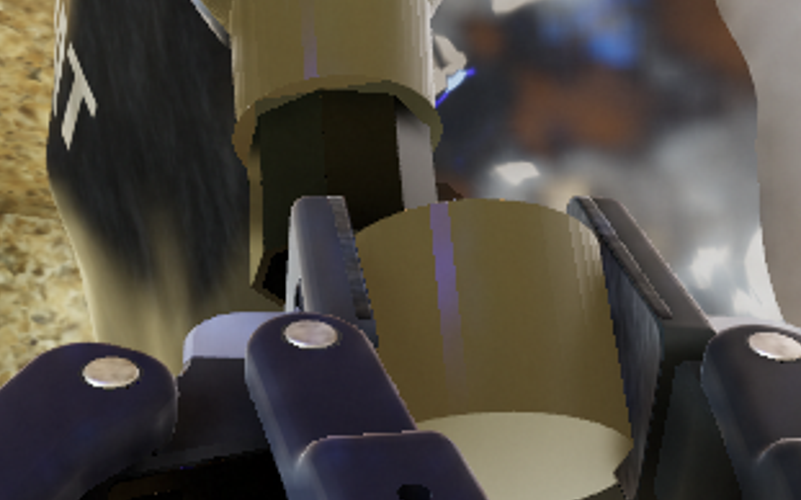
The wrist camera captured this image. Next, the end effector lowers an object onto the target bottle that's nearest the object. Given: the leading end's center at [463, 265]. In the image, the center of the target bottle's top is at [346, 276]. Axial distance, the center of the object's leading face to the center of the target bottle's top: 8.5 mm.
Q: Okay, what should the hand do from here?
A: Move the object 15.0 mm to the left and 16.6 mm further from the camera. Then slide it straight on.
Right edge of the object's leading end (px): [599, 255]
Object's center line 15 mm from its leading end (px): [476, 380]
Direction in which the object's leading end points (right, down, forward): [0.01, -0.83, 0.55]
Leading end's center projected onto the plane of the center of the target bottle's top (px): [456, 205]
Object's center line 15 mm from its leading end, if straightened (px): [478, 380]
